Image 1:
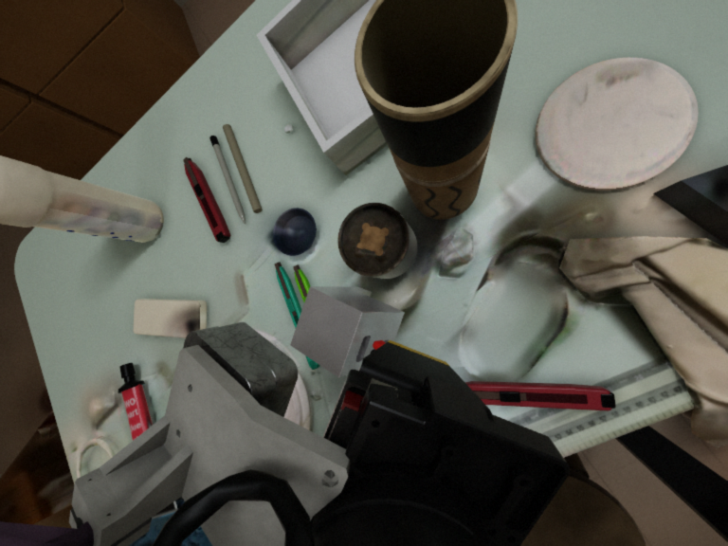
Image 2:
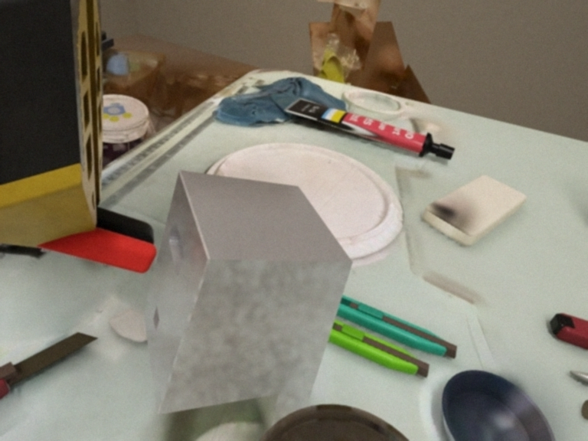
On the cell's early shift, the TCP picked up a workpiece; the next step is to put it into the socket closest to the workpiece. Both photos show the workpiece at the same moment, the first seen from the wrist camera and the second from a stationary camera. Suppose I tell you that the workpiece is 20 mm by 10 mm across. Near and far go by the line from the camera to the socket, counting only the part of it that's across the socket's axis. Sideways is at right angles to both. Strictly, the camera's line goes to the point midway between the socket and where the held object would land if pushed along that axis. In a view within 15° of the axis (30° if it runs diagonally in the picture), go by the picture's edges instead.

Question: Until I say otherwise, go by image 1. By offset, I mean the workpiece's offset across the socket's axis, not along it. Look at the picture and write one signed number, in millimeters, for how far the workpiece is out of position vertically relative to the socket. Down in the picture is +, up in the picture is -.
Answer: -2.3 mm
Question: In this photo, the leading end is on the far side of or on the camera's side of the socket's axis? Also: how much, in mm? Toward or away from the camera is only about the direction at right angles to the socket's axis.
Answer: 1.7 mm to the camera's side
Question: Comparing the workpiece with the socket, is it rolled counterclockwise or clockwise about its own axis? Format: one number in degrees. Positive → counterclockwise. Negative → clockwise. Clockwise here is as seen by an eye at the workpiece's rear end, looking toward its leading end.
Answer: +6
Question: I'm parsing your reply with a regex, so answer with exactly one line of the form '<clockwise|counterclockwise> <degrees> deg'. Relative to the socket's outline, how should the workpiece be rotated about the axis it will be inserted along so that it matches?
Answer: clockwise 6 deg
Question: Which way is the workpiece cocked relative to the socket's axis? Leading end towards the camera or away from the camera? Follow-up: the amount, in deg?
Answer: 10° away
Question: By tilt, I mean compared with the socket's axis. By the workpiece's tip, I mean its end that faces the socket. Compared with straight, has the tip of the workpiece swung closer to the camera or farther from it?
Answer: farther
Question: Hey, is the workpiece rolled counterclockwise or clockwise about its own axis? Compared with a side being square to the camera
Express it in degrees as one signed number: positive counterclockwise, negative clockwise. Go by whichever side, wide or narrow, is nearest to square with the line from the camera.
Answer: +32
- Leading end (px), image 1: (373, 350)
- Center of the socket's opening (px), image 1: (363, 349)
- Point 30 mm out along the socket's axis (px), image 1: (398, 369)
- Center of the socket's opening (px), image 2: (175, 246)
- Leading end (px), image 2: (152, 249)
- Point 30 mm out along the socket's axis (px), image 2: (77, 242)
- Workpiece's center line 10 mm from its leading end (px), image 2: (121, 240)
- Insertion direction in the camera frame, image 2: [0.86, 0.07, 0.51]
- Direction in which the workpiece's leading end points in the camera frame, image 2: [0.80, 0.32, 0.50]
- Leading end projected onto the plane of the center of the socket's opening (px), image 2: (177, 249)
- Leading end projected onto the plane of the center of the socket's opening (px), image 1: (363, 345)
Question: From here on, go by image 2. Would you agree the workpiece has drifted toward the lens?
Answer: Yes
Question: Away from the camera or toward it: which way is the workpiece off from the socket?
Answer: toward
